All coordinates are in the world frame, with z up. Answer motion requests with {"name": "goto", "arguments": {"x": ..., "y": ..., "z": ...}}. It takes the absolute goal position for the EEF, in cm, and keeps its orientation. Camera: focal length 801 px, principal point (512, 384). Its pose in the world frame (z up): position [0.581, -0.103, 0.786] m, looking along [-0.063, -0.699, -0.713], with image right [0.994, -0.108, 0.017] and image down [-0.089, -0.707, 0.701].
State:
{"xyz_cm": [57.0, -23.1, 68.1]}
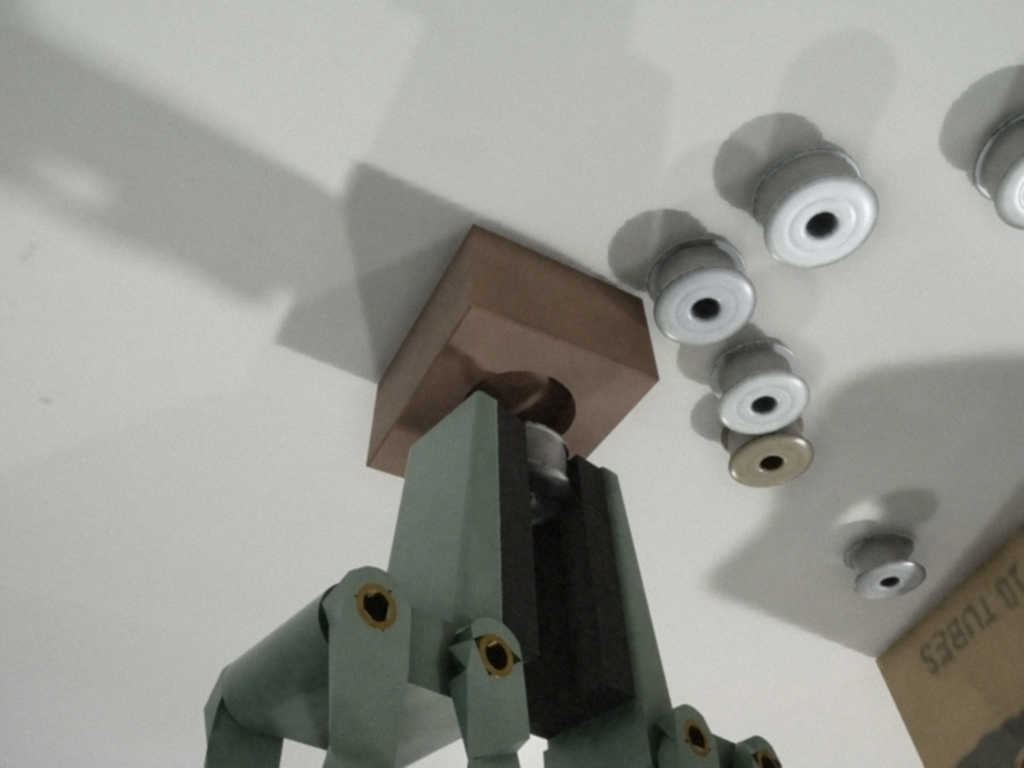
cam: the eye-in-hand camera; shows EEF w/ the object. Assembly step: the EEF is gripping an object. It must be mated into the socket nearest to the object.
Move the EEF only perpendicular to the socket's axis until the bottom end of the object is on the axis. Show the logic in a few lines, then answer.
Now at [57.0, -23.1, 68.1]
Move by [0.1, 0.3, 0.0]
x: 57.0 + 0.1 = 57.1
y: -23.1 + 0.3 = -22.8
z: 68.1 + 0.0 = 68.1
Answer: {"name": "goto", "arguments": {"x": 57.1, "y": -22.8, "z": 68.1}}
